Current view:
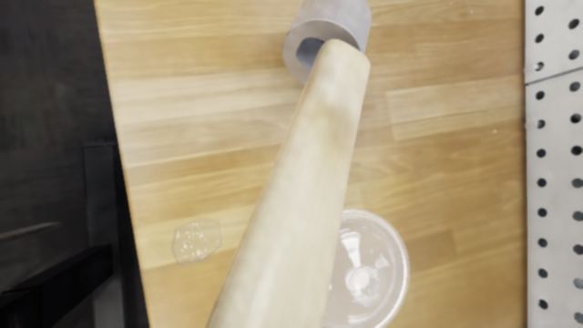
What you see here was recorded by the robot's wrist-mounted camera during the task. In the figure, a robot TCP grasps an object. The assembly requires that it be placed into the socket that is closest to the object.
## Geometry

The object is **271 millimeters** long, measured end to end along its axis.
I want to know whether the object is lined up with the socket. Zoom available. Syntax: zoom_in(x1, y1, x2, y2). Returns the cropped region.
zoom_in(220, 0, 490, 270)
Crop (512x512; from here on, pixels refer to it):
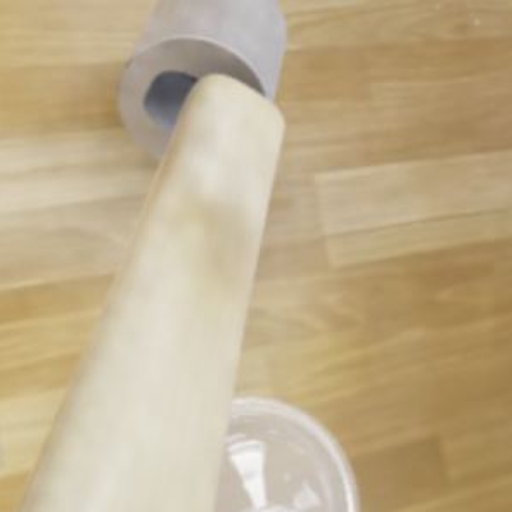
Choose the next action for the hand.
Swing the object's rear end 4 degrees away from the camera, pivoting on its leading end. Shift the object 11.8 mm left and 9.5 mm away from the camera. Then slide it straight in.
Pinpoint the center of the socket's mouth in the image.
[190, 111]
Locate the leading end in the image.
[233, 115]
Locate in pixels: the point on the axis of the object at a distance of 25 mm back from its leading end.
[217, 170]
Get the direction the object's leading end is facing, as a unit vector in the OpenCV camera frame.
[0.27, -0.75, 0.60]
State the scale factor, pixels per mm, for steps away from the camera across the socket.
2.9
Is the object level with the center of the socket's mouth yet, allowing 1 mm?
No
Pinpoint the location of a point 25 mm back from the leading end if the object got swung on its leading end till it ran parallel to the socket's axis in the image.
[216, 177]
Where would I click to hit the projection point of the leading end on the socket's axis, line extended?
[184, 130]
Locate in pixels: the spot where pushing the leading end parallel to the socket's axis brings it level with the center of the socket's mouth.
[239, 96]
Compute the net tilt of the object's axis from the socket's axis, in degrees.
4 degrees
